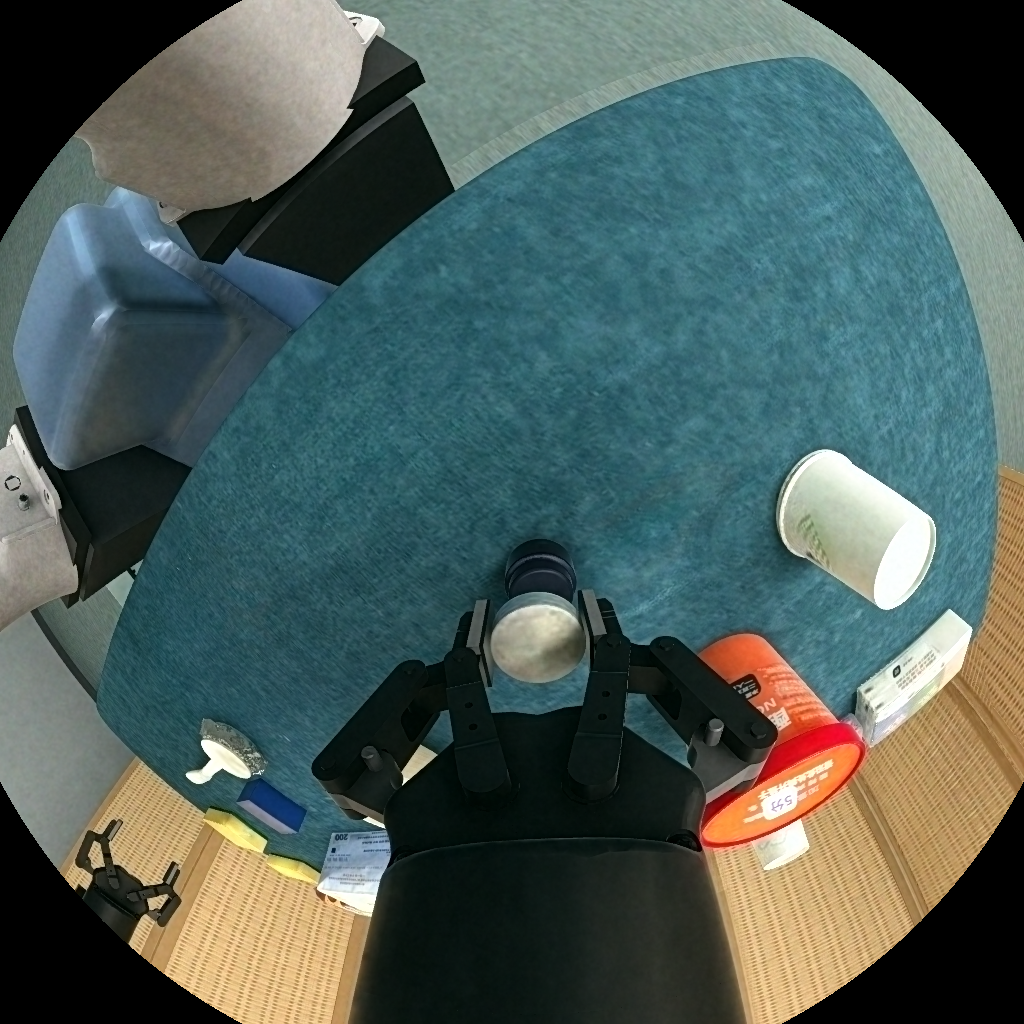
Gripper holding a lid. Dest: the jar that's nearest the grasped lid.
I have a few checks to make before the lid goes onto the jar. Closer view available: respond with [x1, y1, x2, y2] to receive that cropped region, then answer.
[440, 500, 650, 710]
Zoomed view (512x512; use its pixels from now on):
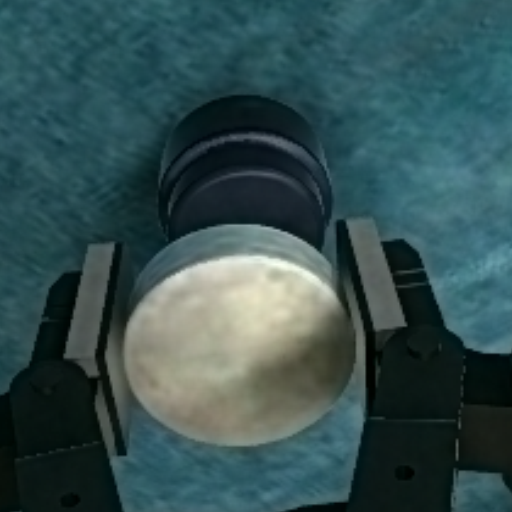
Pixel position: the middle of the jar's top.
(246, 238)
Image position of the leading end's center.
(237, 320)
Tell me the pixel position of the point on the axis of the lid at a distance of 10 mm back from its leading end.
(238, 351)
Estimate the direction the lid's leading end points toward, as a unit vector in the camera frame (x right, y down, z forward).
[0.04, -0.27, 0.96]
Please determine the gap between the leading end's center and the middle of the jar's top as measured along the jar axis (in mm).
36 mm
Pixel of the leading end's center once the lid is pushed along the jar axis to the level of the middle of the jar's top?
(235, 216)
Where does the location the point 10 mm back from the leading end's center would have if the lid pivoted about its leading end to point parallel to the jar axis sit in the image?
(238, 355)
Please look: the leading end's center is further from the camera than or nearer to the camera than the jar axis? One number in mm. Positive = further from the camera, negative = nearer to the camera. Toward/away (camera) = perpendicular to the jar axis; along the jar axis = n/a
-6
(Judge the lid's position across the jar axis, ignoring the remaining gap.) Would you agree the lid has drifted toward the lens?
Yes
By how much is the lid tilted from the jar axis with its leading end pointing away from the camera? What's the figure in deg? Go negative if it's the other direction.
5
